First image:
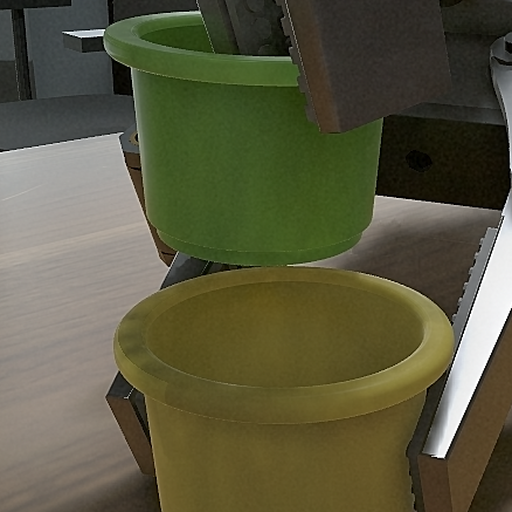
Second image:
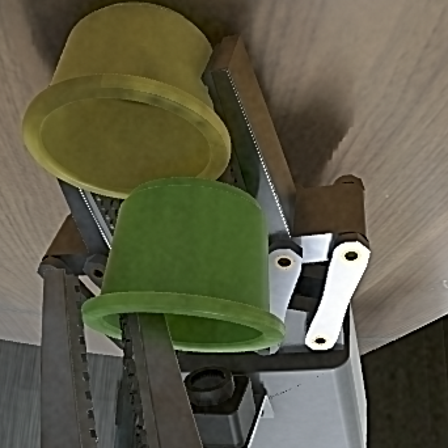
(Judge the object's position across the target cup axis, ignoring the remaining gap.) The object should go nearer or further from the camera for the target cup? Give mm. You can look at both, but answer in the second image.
Nearer, 11 mm.
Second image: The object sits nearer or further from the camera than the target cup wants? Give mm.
Further, 11 mm.
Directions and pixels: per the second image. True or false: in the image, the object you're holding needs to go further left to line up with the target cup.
True
